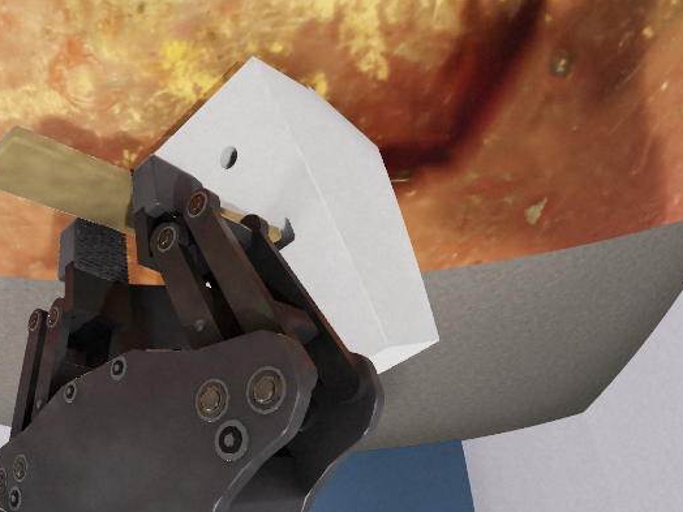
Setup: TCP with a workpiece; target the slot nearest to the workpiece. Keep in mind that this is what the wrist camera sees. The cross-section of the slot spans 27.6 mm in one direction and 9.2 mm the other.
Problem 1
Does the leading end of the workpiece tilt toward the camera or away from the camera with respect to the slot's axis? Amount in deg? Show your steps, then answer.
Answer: If it were straight, the workpiece would be seen about 41° from end-on
It's seen about 41° from end-on
Its back end leans 41 - 41 = 0°
Answer: 0°
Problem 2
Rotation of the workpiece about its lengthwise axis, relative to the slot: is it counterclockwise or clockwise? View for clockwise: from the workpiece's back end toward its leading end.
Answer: Clockwise
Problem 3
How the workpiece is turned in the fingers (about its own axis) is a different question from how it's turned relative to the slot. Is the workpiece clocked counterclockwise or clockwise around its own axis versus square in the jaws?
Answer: Clockwise
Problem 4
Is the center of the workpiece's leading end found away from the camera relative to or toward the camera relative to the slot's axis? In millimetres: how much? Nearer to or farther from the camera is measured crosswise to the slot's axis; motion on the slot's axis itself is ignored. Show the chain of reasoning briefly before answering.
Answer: Leading end at (255, 246), slot at (262, 248)
Gap along the axis ≈ 1.4 mm
Pushed straight in, it lands at (258, 246)
Its miss has a component of 4.0 px away from the camera
Scale that way ≈ 2.21 px/mm
Offset = 4.0 / 2.21 = 1.8 mm
Answer: Away, 1.8 mm
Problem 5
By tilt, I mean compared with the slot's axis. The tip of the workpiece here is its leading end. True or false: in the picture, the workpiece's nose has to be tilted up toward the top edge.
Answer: True
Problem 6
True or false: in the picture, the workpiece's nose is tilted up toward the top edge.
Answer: False
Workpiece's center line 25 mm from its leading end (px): (204, 230)
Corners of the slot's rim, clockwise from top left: (230, 257), (287, 215), (296, 238), (237, 279)
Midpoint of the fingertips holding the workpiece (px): (128, 197)
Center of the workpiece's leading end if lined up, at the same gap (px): (259, 248)
